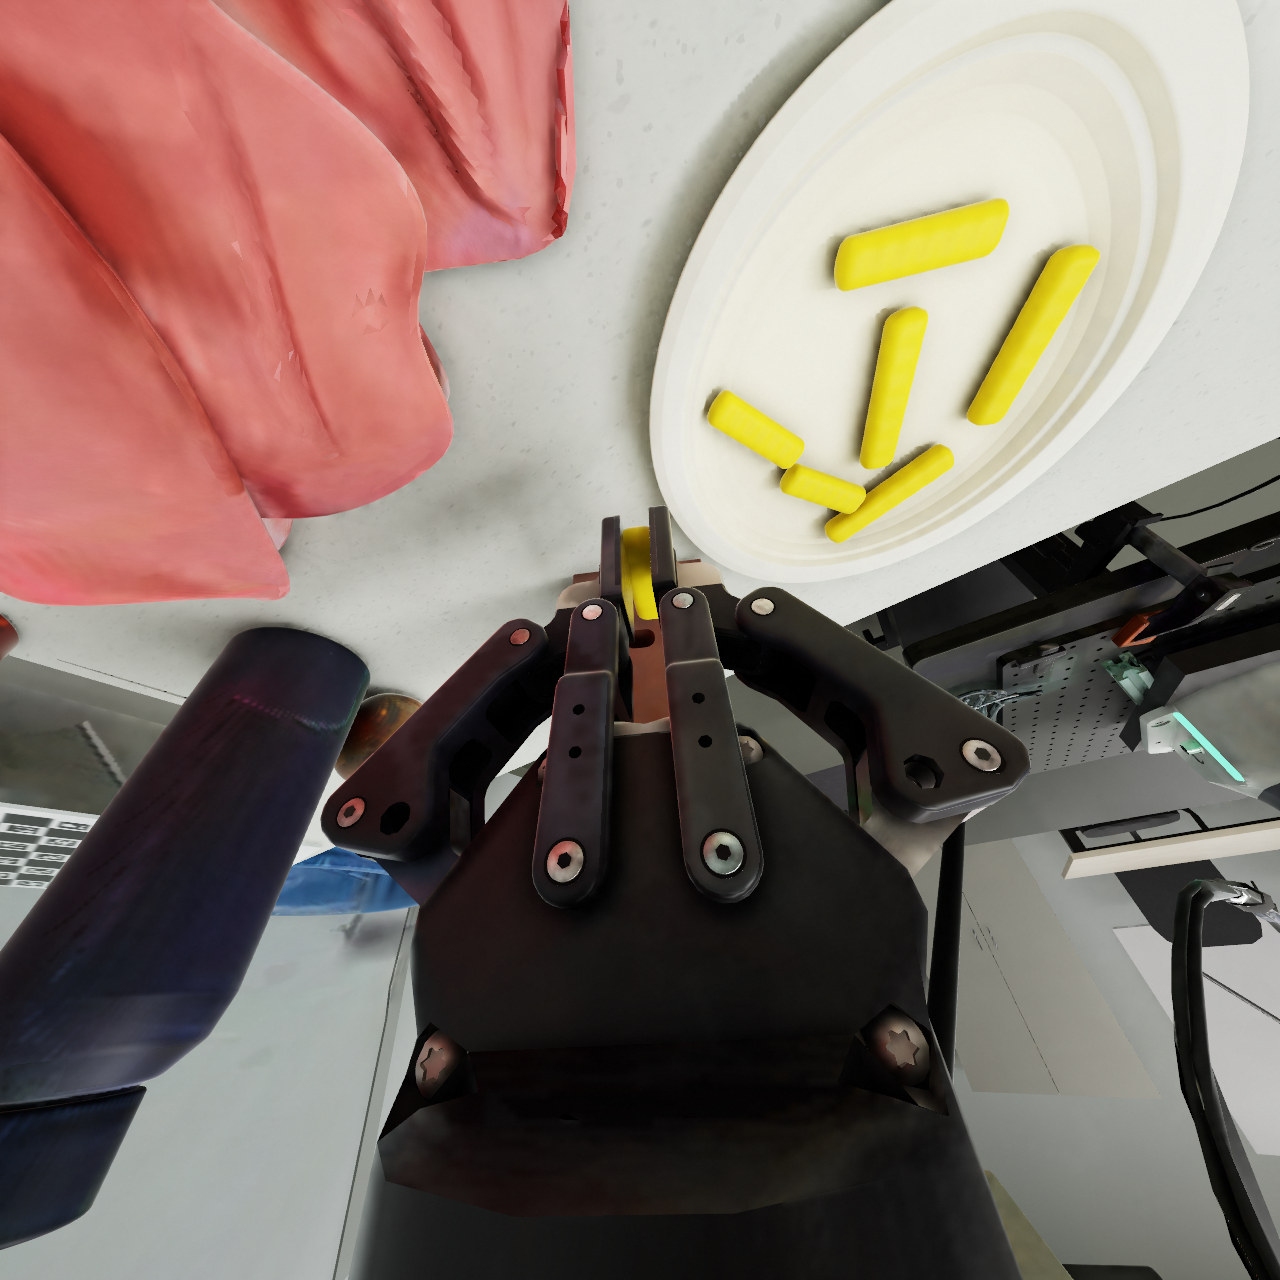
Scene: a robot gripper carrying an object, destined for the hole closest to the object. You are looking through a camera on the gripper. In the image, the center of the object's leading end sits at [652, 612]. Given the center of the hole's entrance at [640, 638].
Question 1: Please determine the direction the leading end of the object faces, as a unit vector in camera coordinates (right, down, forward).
[0.14, 0.50, 0.86]
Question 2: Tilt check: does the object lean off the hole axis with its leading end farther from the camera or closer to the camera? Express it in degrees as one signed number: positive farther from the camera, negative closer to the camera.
9
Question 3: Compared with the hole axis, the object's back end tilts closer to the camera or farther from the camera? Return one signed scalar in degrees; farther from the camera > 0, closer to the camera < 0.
-9
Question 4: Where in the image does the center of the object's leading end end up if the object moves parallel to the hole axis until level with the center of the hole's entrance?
[657, 638]
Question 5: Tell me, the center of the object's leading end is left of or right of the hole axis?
right
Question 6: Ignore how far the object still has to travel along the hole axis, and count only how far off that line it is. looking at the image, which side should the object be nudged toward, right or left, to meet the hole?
left
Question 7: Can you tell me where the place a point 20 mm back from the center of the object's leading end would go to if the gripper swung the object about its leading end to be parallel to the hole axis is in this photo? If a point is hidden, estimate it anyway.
[646, 576]
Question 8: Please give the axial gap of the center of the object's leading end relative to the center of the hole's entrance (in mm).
17.4
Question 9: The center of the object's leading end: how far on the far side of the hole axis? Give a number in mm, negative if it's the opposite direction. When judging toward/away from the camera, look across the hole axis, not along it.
-2.1
